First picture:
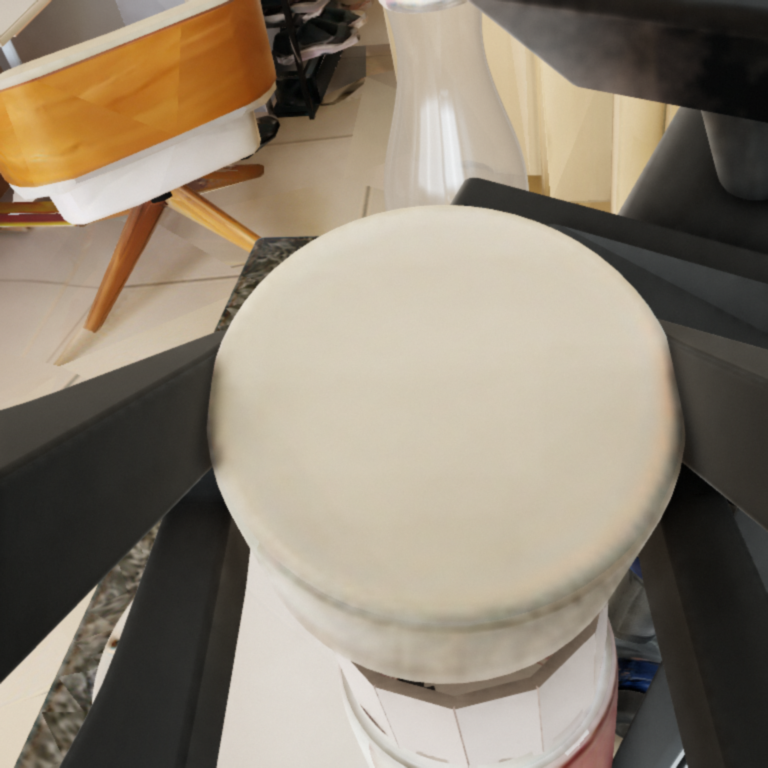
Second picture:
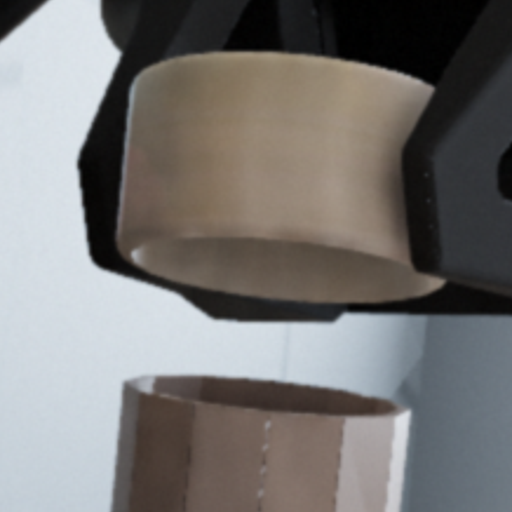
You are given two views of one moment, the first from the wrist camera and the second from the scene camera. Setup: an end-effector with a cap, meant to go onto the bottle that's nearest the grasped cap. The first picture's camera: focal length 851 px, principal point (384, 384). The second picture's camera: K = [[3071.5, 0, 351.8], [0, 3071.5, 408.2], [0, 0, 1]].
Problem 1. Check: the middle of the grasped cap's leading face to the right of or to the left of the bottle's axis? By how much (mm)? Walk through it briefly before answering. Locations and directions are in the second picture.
Lower end at (281, 272), bottle at (267, 394)
Gap along the axis ≈ 14.7 mm
Pushed straight on, it lands at (270, 394)
Its miss has a component of 3.0 px to the right
Scale that way ≈ 8.38 px/mm
Offset = 3.0 / 8.38 = 0.4 mm
So: right, 0.4 mm
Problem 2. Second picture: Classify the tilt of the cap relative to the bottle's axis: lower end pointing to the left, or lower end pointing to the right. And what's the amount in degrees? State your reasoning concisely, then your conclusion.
Lower end at (281, 272)
20 mm back along its center line: (297, 108)
If it were straight, that would be at (297, 104)
The difference has a component of 0.4 px to the right
At about 8.41 px/mm, that's 0.4 / 8.41 = 0.0 mm
Its rear end leans asin(0.0 / 20) = 0° that way
So: 0 deg
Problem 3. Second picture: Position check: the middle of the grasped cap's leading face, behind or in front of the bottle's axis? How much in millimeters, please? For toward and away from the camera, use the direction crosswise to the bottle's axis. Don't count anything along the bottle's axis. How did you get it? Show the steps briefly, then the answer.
The second picture: lower end at (281, 272), bottle at (267, 394)
The first picture: lower end at (440, 487), bottle at (457, 562)
Let g be the gap along the axis, d the offset away from the second picture's camera, and s the offset to the right in the second picture
s ≈ 0.4 mm
In the second picture it looks 14.6 mm out along the axis: 0.99 g + 0.11 d = 14.6
In the first picture it looks 7.8 mm out along the axis: 0.52 g - 0.81 d - 0.27 s = 7.8
Solving: g = 14.8 mm, d = -0.3 mm
So: in front, 0.3 mm
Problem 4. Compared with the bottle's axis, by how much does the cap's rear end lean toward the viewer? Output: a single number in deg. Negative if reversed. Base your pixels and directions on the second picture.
-15
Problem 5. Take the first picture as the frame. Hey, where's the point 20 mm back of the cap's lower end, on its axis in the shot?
(442, 395)
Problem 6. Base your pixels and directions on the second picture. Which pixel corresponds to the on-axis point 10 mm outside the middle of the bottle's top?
(275, 311)
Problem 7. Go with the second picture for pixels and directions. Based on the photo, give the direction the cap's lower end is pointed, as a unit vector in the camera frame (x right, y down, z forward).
[-0.09, 0.99, -0.14]
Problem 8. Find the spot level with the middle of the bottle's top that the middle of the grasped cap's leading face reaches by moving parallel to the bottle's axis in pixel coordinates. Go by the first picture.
(454, 562)
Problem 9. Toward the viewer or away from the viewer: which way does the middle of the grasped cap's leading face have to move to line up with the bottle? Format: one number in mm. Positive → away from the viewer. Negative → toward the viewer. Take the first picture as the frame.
0.0
